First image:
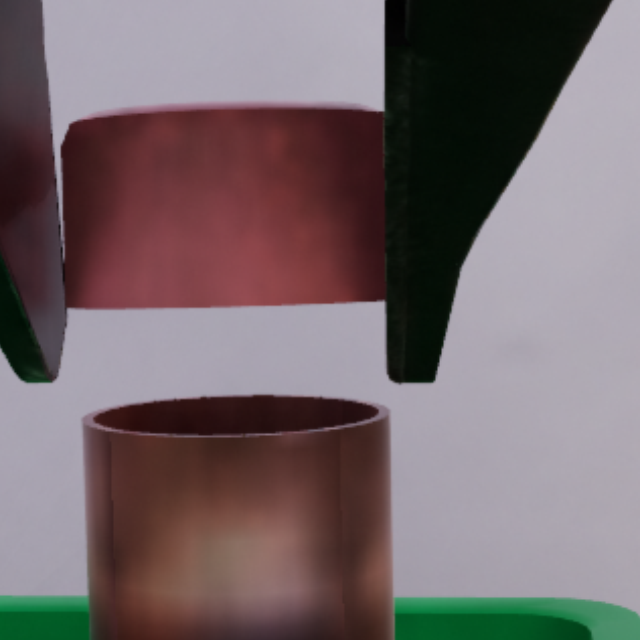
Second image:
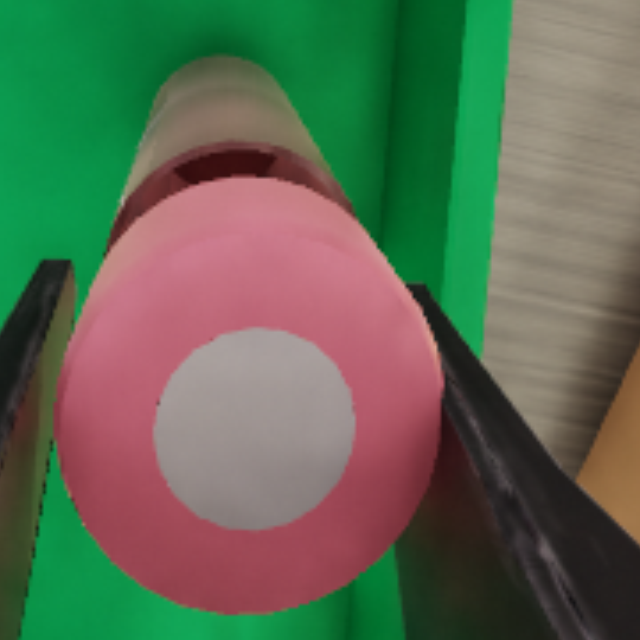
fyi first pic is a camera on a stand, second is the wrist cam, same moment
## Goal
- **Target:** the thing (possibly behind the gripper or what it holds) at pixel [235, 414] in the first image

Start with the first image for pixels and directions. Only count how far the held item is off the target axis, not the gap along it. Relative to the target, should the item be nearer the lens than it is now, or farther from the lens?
Farther
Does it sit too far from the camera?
No.
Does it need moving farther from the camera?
Yes.
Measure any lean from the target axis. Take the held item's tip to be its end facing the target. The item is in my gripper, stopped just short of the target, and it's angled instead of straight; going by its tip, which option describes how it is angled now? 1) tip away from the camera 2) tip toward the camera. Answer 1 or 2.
2
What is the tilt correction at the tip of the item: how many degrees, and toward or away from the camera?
3° away from the camera
